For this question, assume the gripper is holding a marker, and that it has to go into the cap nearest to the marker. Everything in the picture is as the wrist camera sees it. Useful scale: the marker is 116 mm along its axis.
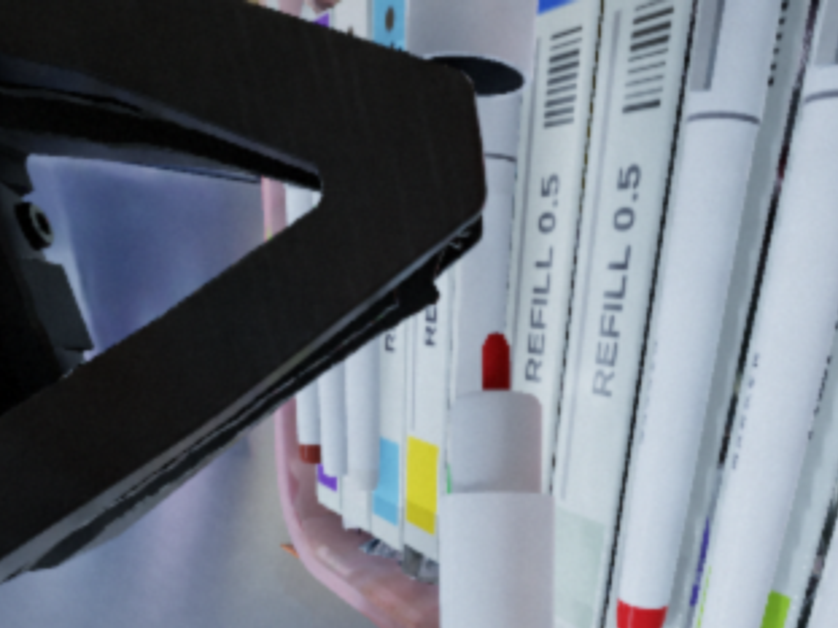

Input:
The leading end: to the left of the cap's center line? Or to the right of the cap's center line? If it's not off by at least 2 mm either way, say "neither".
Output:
Right
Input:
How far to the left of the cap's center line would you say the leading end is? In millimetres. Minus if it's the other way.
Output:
-4.0
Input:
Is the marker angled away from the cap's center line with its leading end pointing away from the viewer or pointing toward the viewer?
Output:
Away
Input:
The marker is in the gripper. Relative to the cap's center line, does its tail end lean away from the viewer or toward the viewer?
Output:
Toward
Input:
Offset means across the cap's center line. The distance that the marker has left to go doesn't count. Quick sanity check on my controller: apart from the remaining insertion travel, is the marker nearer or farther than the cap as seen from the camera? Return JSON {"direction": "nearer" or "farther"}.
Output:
{"direction": "nearer"}
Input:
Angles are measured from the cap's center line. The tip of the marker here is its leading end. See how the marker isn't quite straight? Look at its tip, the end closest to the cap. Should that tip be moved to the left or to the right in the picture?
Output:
Right
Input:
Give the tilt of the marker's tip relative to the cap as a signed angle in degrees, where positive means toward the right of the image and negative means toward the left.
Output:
-3°
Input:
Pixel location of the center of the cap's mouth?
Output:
(469, 77)
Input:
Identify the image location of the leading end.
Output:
(496, 332)
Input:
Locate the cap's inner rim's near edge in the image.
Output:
(468, 55)
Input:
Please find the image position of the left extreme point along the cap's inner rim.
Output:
(412, 72)
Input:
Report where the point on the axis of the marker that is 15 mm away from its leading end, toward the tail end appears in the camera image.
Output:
(496, 470)
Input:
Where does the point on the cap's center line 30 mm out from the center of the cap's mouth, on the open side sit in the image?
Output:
(458, 385)
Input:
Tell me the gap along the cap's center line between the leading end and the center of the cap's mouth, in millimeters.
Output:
24.1
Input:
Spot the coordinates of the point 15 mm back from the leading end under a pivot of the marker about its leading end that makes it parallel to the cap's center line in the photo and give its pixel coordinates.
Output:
(489, 470)
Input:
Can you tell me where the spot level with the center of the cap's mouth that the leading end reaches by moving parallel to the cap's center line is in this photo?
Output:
(509, 67)
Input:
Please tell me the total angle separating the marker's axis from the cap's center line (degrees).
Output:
15
